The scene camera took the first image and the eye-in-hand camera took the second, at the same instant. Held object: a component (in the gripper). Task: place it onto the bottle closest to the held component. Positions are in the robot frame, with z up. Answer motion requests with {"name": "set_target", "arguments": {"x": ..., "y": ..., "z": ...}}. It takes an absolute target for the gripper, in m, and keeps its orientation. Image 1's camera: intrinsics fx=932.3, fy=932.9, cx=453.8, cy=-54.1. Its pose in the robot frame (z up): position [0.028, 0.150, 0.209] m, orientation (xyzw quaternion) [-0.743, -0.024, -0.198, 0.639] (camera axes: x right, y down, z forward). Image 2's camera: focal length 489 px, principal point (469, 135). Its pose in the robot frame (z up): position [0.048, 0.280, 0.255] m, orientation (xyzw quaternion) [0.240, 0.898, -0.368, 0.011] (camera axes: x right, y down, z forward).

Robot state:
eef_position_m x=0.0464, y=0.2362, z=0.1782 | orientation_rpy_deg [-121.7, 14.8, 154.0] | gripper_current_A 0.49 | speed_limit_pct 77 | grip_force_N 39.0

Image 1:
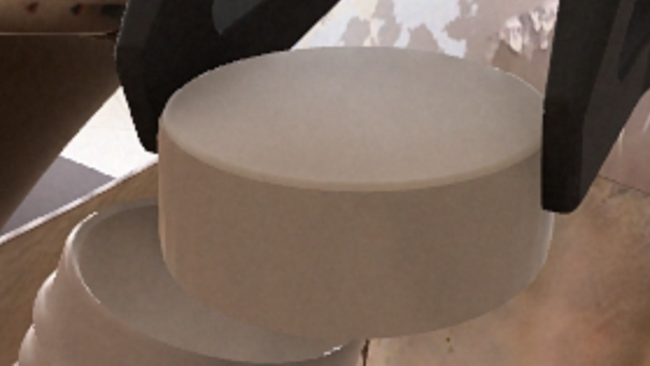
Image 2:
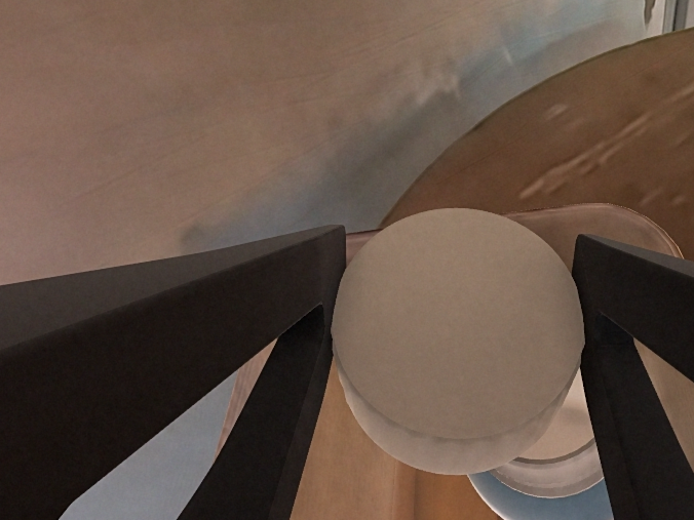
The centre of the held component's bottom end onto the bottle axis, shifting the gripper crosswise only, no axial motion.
{"name": "set_target", "arguments": {"x": 0.0351, "y": 0.2422, "z": 0.1782}}
